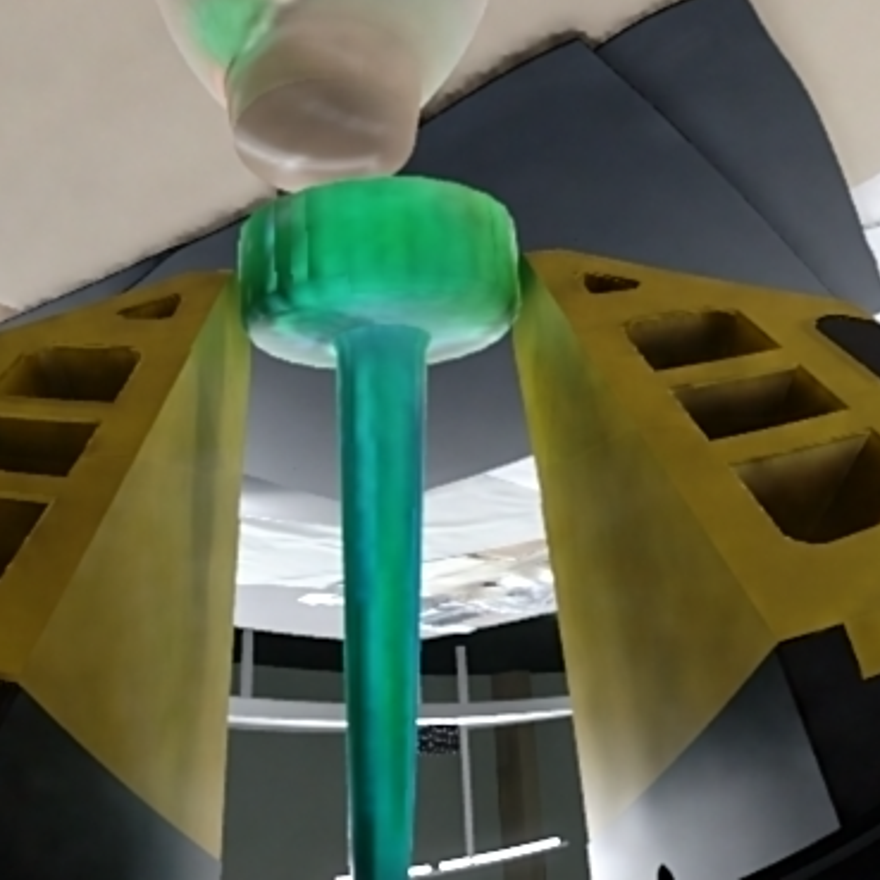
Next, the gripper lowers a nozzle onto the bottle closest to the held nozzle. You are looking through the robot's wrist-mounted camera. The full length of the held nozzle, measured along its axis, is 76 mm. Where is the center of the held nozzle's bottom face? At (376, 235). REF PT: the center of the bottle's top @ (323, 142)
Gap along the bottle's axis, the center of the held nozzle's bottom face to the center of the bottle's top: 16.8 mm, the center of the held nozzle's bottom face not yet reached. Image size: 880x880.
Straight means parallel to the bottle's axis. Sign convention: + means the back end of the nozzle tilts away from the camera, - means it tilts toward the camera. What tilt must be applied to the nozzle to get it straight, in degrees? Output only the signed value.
-10
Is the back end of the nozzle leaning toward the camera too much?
No
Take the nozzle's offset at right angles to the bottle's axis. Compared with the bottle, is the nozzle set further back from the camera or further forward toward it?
Further forward
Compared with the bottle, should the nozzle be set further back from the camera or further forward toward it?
Further back
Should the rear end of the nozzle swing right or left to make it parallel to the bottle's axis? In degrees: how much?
1° left
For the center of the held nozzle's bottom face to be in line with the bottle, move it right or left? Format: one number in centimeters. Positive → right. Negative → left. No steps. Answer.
-0.6
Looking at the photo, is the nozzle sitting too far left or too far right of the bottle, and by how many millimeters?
Too far right, 6 mm
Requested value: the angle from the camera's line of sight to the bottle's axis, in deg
50
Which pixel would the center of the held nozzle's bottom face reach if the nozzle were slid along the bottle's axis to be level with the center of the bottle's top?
(371, 128)
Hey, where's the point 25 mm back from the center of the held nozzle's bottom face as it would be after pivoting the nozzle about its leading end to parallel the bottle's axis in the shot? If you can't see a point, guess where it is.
(384, 433)
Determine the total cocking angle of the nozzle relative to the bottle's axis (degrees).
10
